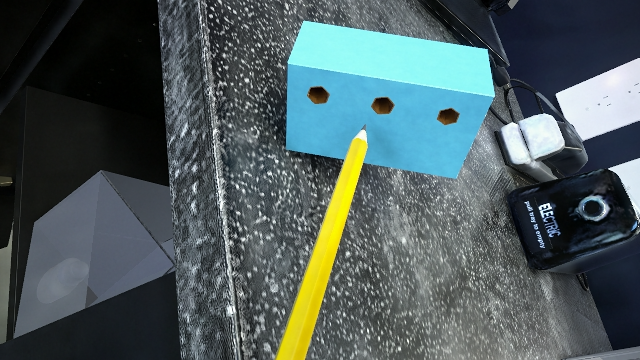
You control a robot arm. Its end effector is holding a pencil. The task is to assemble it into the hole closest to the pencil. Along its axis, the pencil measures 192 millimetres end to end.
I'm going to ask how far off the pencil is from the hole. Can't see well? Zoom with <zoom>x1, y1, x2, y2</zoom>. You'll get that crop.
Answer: <zoom>290, 70, 420, 200</zoom>
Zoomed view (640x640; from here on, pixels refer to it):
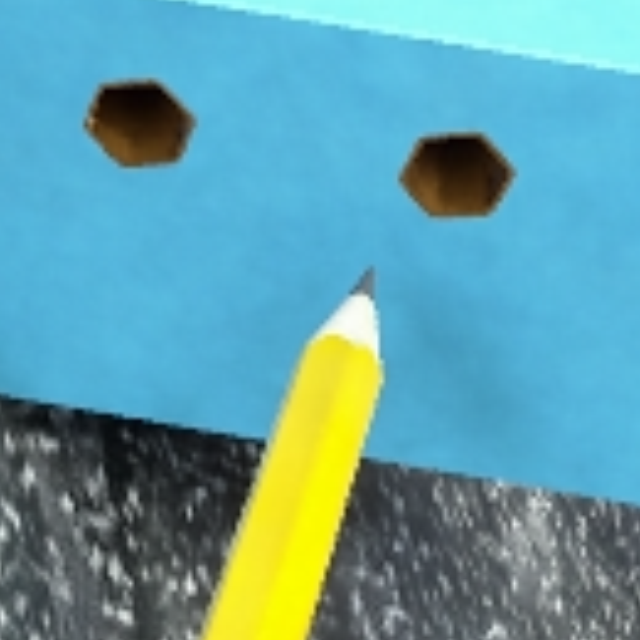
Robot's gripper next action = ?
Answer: Tilt the pencil's rear end 5° right and 7° away from the camera, pivoting on its leading end. Shift the pencil 6 mm right and 6 mm towards the camera. Then slide it straight in.
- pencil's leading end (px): [371, 270]
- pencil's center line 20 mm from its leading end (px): [326, 408]
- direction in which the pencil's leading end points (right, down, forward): [0.25, -0.63, 0.74]
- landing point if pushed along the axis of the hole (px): [378, 221]
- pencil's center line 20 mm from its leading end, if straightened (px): [346, 436]
